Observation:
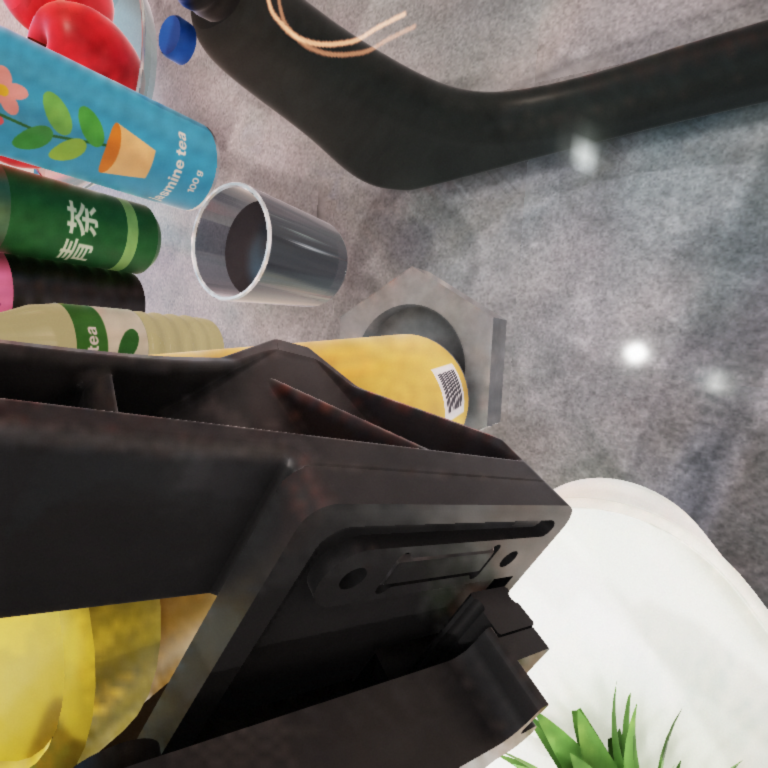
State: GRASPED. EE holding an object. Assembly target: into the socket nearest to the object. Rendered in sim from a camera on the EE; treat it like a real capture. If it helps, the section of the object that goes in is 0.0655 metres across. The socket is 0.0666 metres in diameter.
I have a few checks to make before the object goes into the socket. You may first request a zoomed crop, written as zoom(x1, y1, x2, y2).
zoom(330, 230, 650, 550)
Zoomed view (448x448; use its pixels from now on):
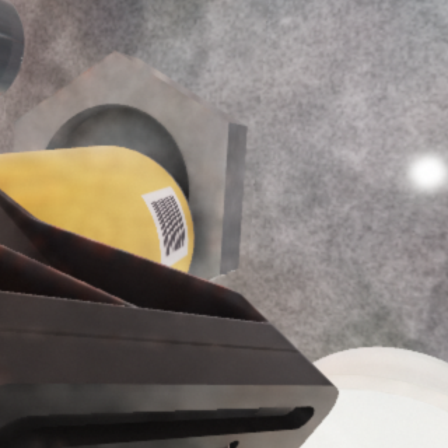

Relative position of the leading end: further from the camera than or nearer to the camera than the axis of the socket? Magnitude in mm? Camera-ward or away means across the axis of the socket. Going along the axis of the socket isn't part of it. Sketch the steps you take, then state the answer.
Leading end at (109, 233), socket at (107, 191)
Gap along the axis ≈ 5.6 mm
Pushed straight in, it lands at (116, 232)
Its miss has a component of 5.8 px nearer to the camera
Scale that way ≈ 2.29 px/mm
Offset = 5.8 / 2.29 = 2.5 mm
Answer: Nearer, 2.5 mm

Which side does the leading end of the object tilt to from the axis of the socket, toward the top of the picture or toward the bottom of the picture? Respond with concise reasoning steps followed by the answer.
Leading end at (109, 233)
10 mm back along its center line: (99, 237)
If it were straight, that would be at (96, 235)
The difference has a component of 2.5 px toward the bottom of the picture
At about 2.77 px/mm, that's 2.5 / 2.77 = 0.9 mm
Its tail end leans asin(0.9 / 10) = 5° that way, so its leading end points toward the top of the picture
Answer: Up

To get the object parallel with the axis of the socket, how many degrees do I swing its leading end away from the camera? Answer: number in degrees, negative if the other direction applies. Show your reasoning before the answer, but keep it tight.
Leading end at (109, 233)
10 mm back along its center line: (99, 237)
If it were straight, that would be at (96, 235)
The difference has a component of 3.0 px nearer to the camera
At about 2.39 px/mm, that's 3.0 / 2.39 = 1.3 mm
Its tail end leans asin(1.3 / 10) = 7° that way, so its leading end points further from the camera
Answer: -7

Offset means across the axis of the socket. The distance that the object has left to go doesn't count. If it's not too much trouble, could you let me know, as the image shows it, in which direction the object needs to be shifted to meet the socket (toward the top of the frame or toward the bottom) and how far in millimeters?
Toward the top of the frame, 15.9 mm

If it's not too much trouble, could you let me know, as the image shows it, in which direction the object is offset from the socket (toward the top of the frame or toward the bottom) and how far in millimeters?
Toward the bottom of the frame, 15.9 mm
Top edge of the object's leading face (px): (99, 146)
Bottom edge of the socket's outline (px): (114, 278)
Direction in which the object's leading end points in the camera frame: [0.41, -0.12, 0.91]
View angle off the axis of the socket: 29 degrees
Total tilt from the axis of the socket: 9 degrees
